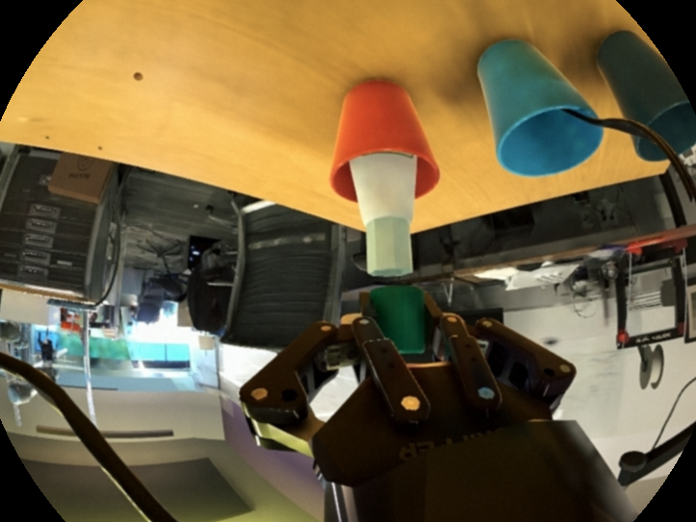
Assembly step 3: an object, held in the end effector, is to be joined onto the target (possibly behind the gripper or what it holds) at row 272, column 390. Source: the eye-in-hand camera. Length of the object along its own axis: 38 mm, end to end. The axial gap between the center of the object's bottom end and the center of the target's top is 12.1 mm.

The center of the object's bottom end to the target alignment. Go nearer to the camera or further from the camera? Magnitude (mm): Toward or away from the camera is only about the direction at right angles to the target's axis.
Unclear from this view: probably between 6.0 mm nearer and 9.0 mm further. I'd look again from closer, or from another side.

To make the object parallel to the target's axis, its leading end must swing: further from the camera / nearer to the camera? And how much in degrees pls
nearer, 7°

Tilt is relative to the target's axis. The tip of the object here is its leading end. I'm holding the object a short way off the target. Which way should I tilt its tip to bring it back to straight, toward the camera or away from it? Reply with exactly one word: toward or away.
toward

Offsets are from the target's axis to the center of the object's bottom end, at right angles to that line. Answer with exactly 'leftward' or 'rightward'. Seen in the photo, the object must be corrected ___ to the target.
leftward
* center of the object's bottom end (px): [396, 291]
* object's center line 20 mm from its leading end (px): [397, 323]
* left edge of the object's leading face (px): [369, 291]
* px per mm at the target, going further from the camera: 0.3
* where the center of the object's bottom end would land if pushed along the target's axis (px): [395, 272]
